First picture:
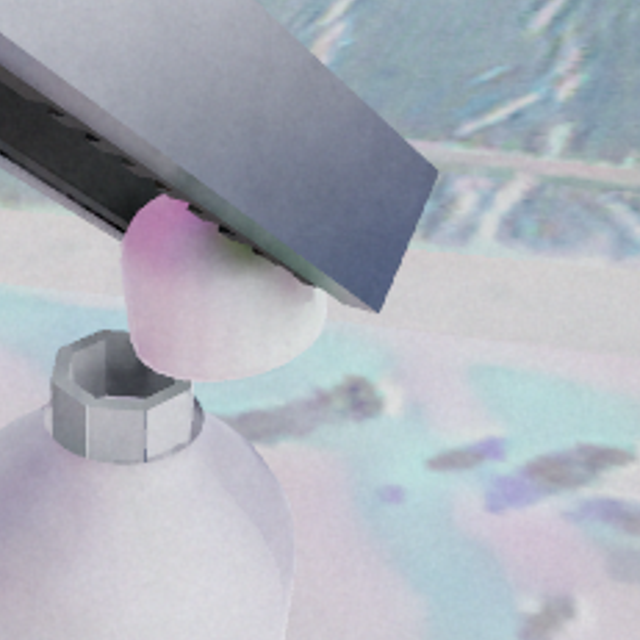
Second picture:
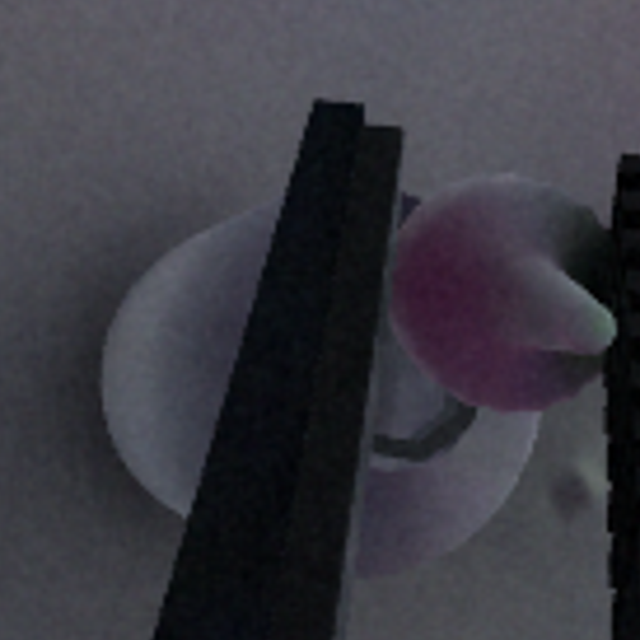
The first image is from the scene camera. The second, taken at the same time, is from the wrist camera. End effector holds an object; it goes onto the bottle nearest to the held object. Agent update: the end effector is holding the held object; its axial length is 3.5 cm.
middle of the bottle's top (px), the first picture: [122, 368]
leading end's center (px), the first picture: [228, 331]
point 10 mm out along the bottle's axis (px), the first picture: [123, 268]
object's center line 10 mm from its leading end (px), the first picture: [214, 233]
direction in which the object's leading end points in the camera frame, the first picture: [0.17, 0.83, 0.53]
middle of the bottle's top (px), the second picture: [403, 375]
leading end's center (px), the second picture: [490, 284]
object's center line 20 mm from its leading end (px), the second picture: [536, 305]
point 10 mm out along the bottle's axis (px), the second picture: [428, 372]
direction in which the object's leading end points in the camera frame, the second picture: [-0.10, 0.14, 0.99]
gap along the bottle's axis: 3.1 mm
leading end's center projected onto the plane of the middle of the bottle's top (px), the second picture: [481, 287]
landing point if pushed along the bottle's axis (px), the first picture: [226, 362]

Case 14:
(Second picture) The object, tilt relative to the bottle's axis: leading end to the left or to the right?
right

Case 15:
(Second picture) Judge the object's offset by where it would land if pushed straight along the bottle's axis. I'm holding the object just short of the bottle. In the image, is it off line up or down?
up

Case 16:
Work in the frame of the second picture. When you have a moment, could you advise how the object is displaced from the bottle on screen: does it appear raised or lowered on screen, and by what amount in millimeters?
Raised, 6.6 mm

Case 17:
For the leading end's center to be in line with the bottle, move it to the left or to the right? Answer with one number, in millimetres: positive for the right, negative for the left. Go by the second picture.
-6.1

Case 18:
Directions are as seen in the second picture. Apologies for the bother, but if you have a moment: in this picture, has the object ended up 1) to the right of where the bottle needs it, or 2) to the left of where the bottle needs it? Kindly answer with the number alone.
1

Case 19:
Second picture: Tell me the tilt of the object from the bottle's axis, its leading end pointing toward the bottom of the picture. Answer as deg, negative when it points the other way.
-8

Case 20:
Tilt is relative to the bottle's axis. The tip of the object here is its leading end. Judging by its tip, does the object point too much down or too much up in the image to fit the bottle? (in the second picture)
up

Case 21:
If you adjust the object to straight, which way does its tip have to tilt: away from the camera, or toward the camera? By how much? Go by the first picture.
Toward the camera, 3 degrees

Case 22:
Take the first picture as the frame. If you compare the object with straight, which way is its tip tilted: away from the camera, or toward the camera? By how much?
Away from the camera, 3 degrees

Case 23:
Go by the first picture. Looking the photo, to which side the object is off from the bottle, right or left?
Right

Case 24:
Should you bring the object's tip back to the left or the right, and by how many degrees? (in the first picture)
The left, 8°
